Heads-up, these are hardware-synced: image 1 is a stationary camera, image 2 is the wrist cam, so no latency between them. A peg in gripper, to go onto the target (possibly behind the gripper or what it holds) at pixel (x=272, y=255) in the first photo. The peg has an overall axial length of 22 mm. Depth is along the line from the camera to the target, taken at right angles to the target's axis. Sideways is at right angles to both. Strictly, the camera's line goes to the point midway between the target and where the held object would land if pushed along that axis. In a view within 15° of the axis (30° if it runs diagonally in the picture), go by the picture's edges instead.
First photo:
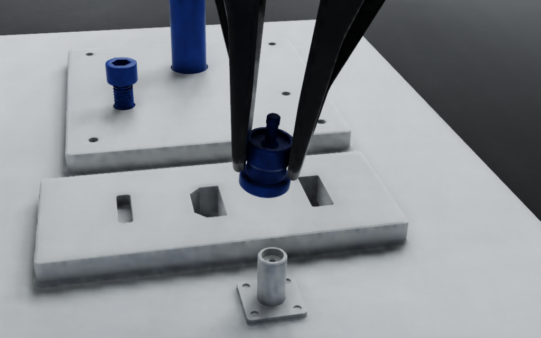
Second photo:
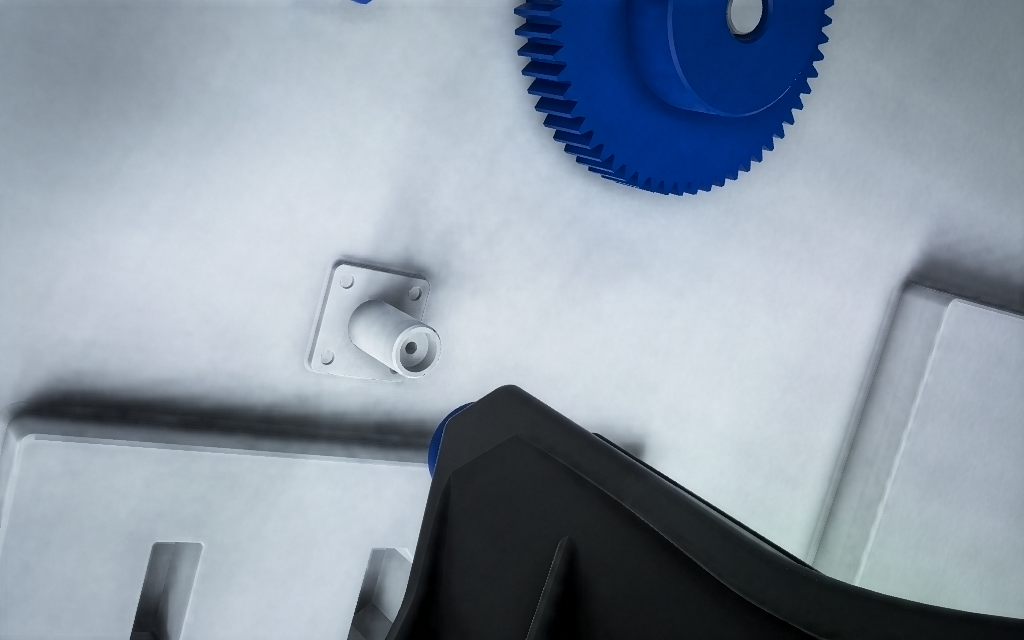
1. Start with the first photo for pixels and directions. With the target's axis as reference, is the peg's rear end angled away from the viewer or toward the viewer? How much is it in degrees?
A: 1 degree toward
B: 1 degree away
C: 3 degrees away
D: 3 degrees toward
D

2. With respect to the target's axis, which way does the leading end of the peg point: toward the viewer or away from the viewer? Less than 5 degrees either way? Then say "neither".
neither

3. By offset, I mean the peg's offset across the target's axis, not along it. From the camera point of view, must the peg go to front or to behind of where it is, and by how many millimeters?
To front, 8.1 mm

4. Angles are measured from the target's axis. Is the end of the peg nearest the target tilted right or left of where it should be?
left
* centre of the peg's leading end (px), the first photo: (264, 183)
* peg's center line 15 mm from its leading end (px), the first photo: (270, 137)
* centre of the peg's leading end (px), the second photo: (473, 450)
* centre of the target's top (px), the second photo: (418, 352)
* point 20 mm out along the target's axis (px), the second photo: (491, 394)
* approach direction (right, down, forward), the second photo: [-0.55, -0.26, 0.79]
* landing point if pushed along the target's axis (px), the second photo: (408, 407)
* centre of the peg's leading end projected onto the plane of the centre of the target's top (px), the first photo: (262, 238)
